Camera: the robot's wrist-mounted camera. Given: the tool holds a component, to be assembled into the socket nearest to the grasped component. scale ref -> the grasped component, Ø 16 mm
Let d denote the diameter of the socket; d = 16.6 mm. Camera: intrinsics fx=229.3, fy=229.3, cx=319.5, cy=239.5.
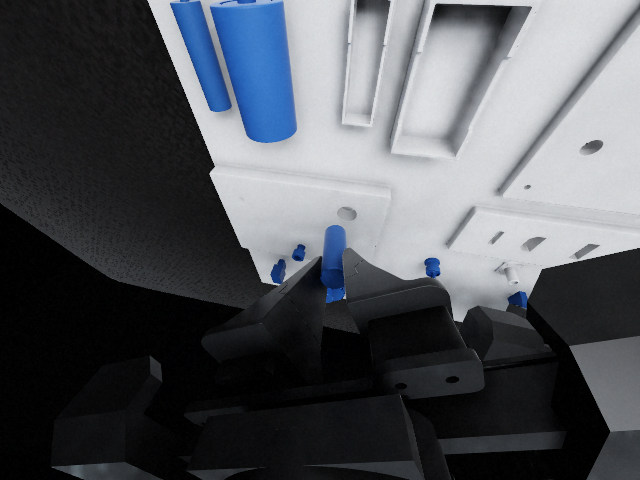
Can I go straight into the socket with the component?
Not yet. Swing the component's back end 6° to the left and 20° further from the camera, pivoting on its leading end. Move the component 6 mm to the right and 9 mm further from the camera. Then guide it straight in.
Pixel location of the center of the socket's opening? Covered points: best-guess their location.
[346, 214]
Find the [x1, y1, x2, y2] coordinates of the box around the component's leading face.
[324, 224, 346, 243]
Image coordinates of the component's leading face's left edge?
[324, 232]
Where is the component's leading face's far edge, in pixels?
[333, 243]
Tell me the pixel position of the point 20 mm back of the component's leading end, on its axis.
[335, 249]
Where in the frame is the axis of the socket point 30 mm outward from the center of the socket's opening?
[341, 241]
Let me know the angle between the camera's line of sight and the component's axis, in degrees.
31
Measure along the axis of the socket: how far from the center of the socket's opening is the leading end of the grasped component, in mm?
31 mm
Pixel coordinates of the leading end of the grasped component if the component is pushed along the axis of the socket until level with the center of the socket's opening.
[341, 205]
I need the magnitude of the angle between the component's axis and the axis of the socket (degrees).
21
